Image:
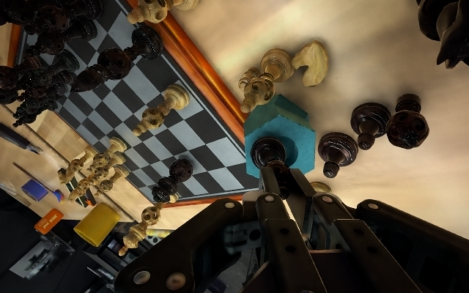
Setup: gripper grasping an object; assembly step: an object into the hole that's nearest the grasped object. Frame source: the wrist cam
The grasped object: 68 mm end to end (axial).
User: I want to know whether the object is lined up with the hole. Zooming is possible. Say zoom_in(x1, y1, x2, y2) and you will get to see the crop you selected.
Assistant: zoom_in(210, 110, 320, 220)
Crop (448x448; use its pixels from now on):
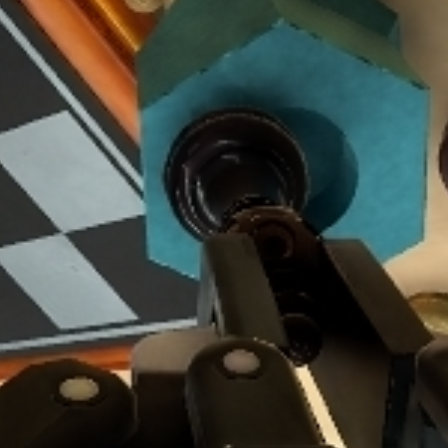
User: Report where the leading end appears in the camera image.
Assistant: (232, 172)
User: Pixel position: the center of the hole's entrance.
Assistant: (284, 177)
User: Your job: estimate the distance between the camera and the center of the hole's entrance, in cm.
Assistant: 22.4 cm
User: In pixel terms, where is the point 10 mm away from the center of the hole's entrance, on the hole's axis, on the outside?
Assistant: (292, 198)
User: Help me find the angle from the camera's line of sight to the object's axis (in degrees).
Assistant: 23°
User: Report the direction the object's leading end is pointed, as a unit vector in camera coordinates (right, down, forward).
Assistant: [-0.01, -0.36, 0.93]
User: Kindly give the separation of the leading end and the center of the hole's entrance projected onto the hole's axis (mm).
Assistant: 2.7 mm
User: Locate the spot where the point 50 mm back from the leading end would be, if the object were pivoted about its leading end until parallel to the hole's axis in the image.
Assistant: (265, 298)
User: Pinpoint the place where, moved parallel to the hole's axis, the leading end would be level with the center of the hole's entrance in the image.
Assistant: (231, 167)
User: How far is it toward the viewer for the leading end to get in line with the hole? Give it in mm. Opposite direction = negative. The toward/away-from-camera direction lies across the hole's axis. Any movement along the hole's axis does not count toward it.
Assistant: -5.7
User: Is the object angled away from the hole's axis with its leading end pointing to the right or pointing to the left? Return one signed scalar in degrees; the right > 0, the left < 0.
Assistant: -2
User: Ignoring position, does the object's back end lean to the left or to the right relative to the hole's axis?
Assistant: right
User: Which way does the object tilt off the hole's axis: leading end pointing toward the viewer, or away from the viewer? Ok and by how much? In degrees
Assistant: away, 1°
